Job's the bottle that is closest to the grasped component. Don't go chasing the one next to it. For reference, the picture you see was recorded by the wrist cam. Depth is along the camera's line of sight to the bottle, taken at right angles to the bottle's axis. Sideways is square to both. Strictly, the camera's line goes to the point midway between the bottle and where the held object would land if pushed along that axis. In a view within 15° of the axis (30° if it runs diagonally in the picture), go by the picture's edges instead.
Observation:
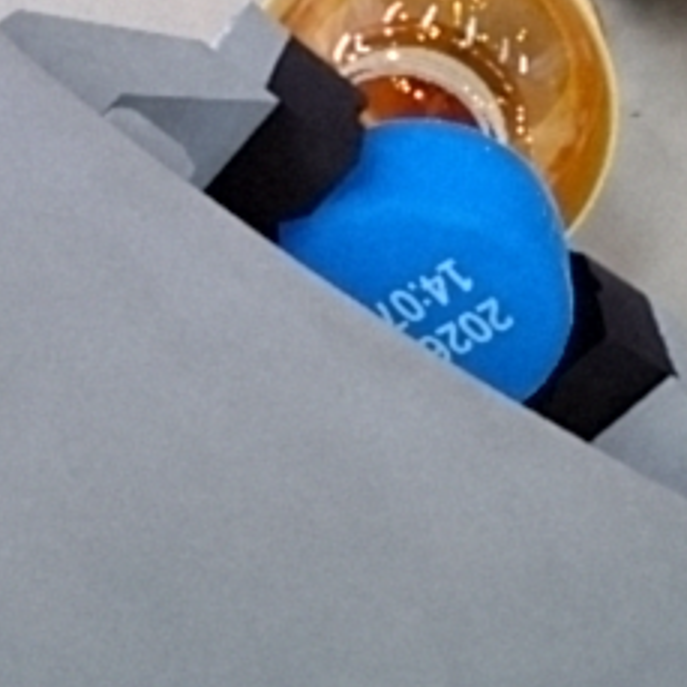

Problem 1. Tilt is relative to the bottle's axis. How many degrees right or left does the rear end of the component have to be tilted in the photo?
8° left.

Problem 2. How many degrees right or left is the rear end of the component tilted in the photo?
8° right.

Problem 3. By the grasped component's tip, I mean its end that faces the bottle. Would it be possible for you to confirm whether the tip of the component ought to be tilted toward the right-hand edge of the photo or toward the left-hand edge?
It ought to be tilted toward the right-hand edge.

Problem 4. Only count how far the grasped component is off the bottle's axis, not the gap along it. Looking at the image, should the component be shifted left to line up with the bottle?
Yes

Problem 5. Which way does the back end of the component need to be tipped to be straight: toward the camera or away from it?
The back end needs to be tipped toward the camera.

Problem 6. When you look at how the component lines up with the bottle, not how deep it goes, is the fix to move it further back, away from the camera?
No

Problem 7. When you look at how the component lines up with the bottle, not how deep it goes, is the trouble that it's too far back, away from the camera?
Yes
